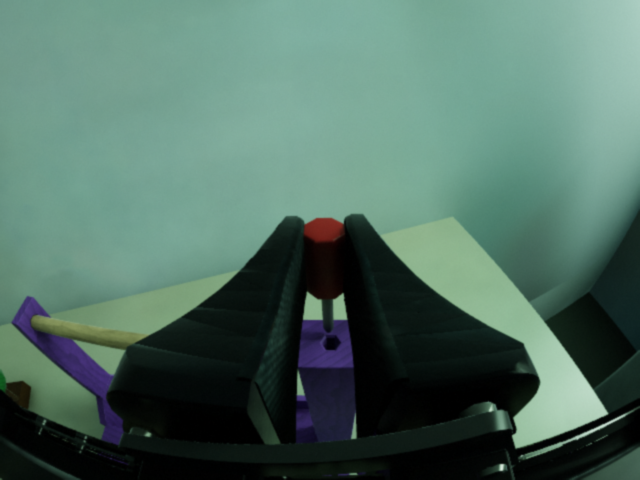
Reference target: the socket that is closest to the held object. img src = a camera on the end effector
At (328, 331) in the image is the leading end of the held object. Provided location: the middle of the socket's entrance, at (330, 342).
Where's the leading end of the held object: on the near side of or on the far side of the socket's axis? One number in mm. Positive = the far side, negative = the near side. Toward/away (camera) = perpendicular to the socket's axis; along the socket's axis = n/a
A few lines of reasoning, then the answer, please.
Lower end at (328, 331), socket at (330, 342)
Gap along the axis ≈ 1.9 mm
Pushed straight in, it lands at (328, 333)
Its miss has a component of 9.2 px to the far side
Scale that way ≈ 2.17 px/mm
Offset = 9.2 / 2.17 = 4.2 mm
Answer: 4.2
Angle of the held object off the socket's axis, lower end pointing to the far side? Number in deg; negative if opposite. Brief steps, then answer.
Lower end at (328, 331)
30 mm back along its center line: (326, 274)
If it were straight, that would be at (325, 281)
The difference has a component of 7.1 px to the far side
At about 2.33 px/mm, that's 7.1 / 2.33 = 3.0 mm
Its upper end leans asin(3.0 / 30) = 6° that way, so its lower end points to the near side
Answer: -6
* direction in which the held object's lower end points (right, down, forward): [0.05, 0.81, 0.58]
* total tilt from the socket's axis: 6°
